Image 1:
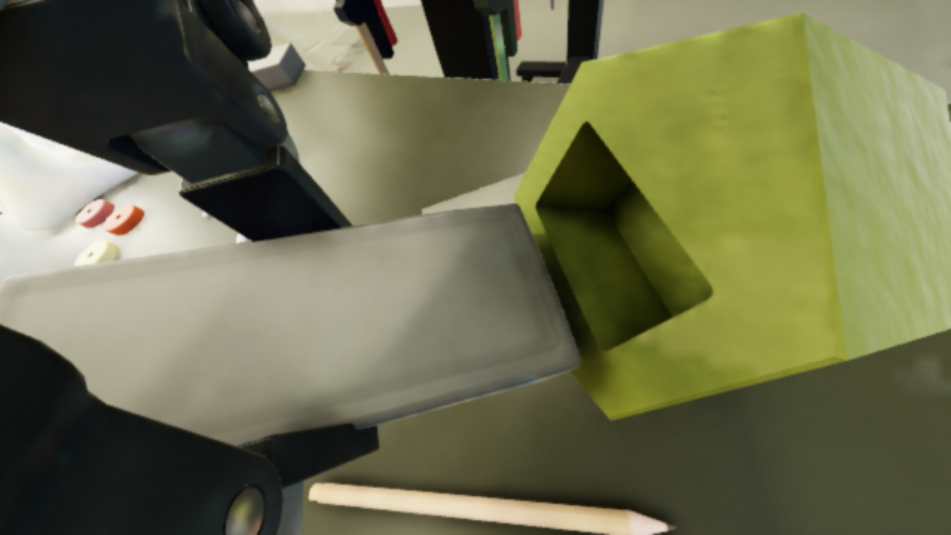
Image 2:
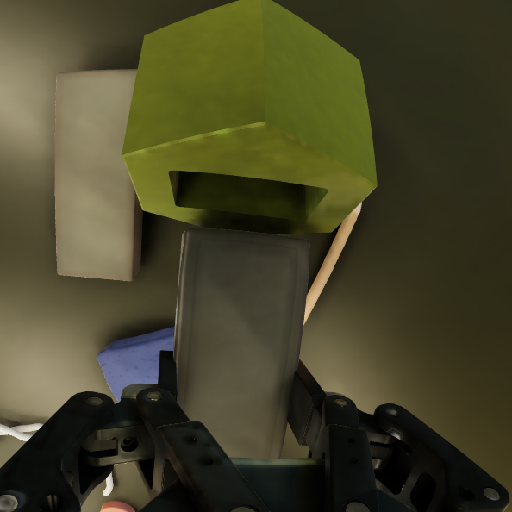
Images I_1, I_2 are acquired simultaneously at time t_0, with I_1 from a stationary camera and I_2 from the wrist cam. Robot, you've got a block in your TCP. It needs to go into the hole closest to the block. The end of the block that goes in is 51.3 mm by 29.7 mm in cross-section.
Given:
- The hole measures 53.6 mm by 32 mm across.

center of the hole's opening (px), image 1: (594, 235)
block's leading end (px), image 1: (536, 291)
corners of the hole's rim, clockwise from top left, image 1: (586, 118), (717, 293), (602, 355), (533, 205)
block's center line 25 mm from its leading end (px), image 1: (458, 308)
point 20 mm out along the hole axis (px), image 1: (527, 234)
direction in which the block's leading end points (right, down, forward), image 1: [0.97, -0.18, 0.18]
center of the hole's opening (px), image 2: (245, 197)
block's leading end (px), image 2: (243, 233)
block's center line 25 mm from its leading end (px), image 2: (238, 293)
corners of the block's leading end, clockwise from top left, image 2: (185, 224), (311, 238), (288, 242), (182, 231)
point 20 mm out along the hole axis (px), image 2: (242, 249)
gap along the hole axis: 5.4 mm
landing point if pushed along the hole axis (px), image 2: (244, 221)
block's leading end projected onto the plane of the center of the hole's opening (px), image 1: (550, 290)
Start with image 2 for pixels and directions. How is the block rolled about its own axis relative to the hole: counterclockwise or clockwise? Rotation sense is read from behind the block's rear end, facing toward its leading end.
clockwise
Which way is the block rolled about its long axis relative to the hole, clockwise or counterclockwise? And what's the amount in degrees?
6° clockwise
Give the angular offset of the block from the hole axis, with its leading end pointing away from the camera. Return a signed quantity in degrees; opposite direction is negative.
-14
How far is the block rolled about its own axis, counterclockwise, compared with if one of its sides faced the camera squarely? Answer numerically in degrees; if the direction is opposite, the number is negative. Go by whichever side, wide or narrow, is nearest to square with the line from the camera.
-11
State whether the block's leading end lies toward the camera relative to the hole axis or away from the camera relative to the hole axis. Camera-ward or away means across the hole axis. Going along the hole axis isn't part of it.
away
